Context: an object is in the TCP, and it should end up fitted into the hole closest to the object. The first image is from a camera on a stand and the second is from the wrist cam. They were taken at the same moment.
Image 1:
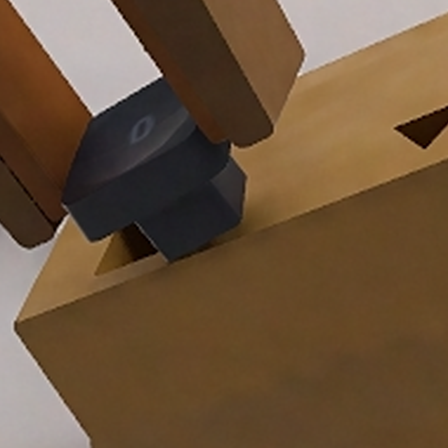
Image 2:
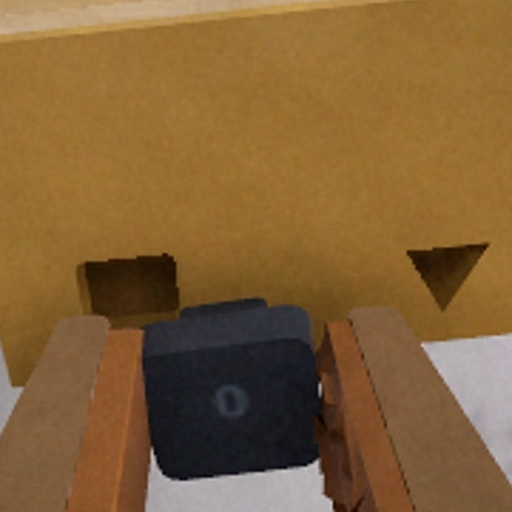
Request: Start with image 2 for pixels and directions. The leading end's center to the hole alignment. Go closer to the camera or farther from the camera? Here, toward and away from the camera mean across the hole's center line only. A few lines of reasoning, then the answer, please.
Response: Image 2: leading end at (228, 337), hole at (130, 303)
Image 1: leading end at (206, 217), hole at (143, 237)
Let g be the gap along the axis, d the offset away from image 2's camera, and s the offset to the right in image 2
s ≈ 9.3 mm
In image 2 it looks 3.0 mm out along the axis: 0.44 g + 0.89 d - 0.13 s = 3.0
In image 1 it looks -1.7 mm out along the axis: 0.93 g - 0.31 d - 0.18 s = -1.7
Solving: g = 1.3 mm, d = 4.1 mm
Answer: closer

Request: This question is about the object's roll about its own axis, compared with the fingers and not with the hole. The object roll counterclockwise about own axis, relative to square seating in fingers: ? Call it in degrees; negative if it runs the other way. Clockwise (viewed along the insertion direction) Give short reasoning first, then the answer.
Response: Across its leading end, its midline runs from (185, 343) to (271, 332)
Square in the fingers, that would run from (185, 339) to (271, 336)
So it's rolled about 7° counterclockwise
Answer: 7

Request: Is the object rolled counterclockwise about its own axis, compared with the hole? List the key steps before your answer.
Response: Across its leading end, its midline runs from (185, 343) to (271, 332)
Matched to the hole, that would run from (185, 340) to (271, 335)
So it's rolled about 5° counterclockwise
Answer: yes

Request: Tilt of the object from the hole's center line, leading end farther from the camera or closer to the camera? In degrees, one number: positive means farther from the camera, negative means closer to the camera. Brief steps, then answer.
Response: If it were straight, the object would be seen about 29° from end-on
It's seen about 36° from end-on
Its tail end leans 36 - 29 = 7° farther from the camera, so its leading end points closer to the camera
Answer: -7

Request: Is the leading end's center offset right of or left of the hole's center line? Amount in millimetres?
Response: 9.3 mm right

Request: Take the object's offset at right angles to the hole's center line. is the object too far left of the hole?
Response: no

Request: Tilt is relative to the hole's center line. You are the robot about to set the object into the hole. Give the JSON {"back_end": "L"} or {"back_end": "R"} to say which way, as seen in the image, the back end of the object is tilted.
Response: {"back_end": "L"}

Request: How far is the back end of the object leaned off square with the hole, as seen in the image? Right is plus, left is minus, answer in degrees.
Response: -4°

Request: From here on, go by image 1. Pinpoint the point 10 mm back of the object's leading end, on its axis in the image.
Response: (145, 141)

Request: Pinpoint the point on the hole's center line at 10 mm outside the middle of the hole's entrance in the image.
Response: (92, 155)

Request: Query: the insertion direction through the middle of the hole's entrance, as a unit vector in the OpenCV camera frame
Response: [0.51, 0.74, 0.44]

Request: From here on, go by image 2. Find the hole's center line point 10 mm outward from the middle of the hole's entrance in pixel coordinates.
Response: (129, 354)

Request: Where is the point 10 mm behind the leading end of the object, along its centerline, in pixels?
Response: (231, 403)

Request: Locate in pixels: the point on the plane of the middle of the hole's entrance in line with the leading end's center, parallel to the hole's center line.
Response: (226, 331)

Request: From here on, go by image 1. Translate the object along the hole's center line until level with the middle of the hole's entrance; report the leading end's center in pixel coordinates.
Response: (213, 228)

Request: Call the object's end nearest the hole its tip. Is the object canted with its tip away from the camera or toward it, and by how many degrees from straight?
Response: Tip away from the camera, 4°

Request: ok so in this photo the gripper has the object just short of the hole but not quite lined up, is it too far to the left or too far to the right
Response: too far to the right

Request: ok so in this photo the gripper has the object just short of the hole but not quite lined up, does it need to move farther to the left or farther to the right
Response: farther to the left
